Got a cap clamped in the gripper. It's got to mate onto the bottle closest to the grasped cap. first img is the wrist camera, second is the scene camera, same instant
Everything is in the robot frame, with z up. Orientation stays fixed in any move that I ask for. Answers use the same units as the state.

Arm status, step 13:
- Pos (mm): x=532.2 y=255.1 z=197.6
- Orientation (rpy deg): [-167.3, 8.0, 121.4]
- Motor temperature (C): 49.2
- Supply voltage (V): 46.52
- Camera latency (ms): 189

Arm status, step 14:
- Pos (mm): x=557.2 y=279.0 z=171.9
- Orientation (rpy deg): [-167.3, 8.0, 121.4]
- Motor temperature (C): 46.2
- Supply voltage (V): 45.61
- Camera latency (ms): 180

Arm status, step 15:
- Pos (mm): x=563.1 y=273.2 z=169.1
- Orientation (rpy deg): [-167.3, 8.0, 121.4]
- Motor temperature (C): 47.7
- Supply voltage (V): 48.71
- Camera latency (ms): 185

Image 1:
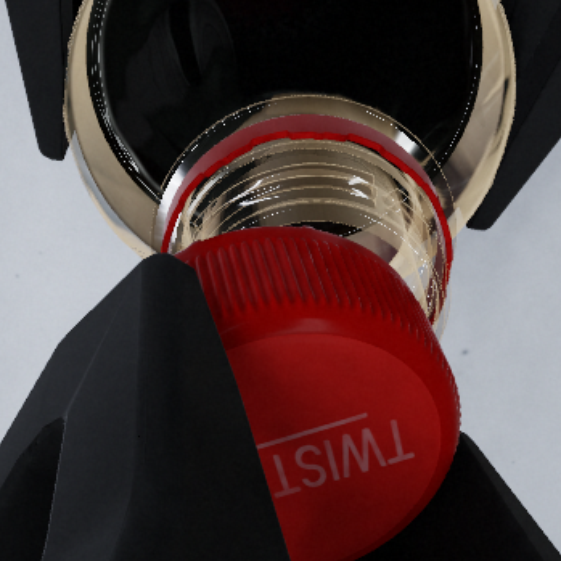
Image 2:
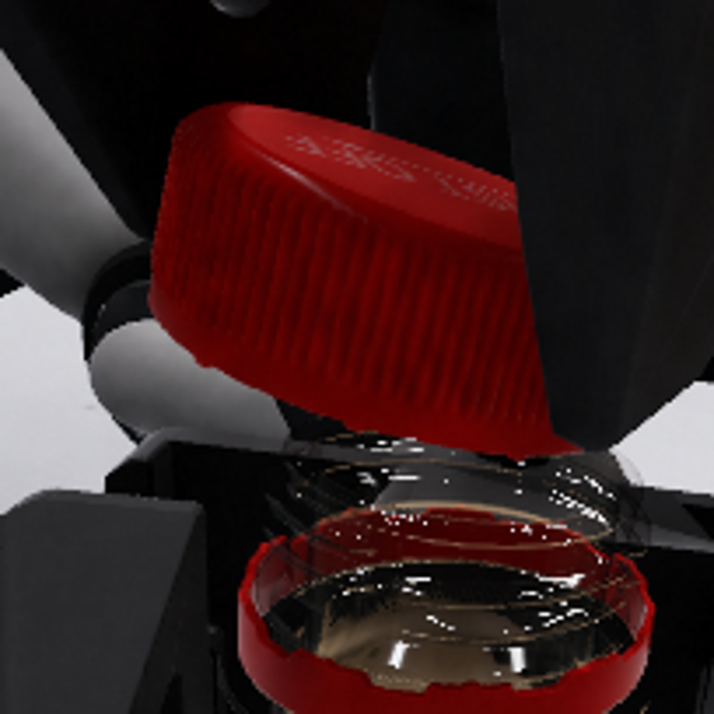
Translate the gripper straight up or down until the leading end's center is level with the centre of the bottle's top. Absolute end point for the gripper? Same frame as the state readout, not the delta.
x=563.1 y=273.2 z=162.2

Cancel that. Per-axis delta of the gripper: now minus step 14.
x=5.9 y=-5.8 z=-2.8

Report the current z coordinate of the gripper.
169.1
